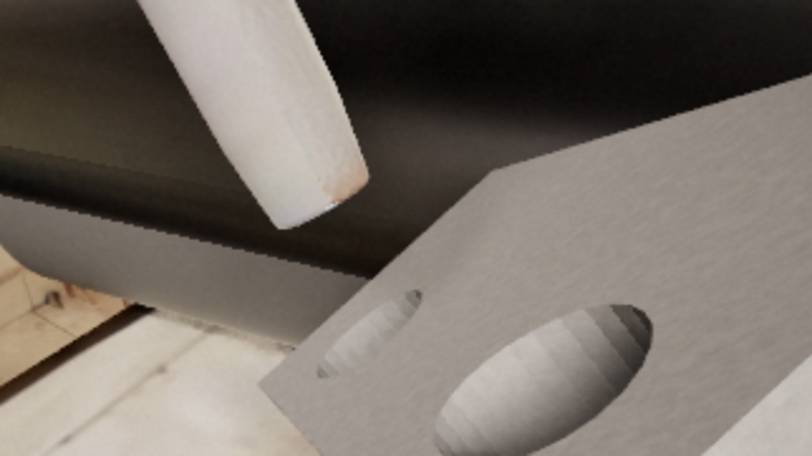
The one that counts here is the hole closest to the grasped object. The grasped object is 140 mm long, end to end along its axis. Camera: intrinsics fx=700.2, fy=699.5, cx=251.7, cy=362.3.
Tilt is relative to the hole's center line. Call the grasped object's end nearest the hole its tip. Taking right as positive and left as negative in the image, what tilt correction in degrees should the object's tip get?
11°
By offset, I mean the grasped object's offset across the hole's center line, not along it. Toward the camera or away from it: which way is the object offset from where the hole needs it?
Toward
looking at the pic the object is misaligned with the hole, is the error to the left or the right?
to the right
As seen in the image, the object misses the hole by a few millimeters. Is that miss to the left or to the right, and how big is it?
To the right, 6 mm
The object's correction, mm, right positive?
-6 mm
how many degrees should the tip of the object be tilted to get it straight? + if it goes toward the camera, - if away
+4°
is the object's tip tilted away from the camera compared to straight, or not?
yes
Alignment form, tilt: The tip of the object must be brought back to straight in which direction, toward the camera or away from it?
The tip must be brought back 4° toward the camera.
